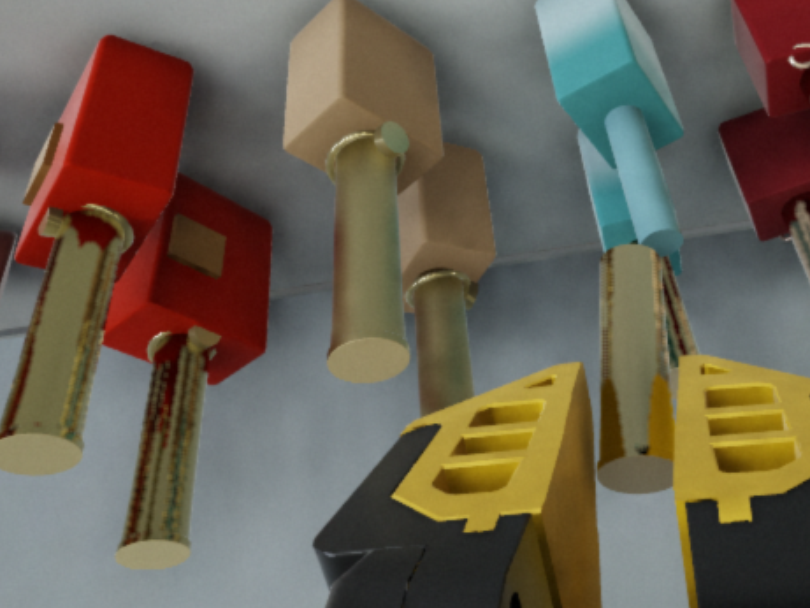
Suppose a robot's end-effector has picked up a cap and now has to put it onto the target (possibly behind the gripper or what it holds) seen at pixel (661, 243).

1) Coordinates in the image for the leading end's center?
(630, 262)

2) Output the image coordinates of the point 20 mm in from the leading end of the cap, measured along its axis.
(634, 348)

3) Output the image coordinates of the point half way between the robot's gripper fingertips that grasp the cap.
(635, 392)

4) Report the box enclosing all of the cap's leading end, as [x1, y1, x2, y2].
[599, 243, 660, 280]

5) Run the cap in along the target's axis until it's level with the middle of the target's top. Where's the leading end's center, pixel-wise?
(626, 250)

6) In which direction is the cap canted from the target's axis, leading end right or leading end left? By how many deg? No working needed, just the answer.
10° right
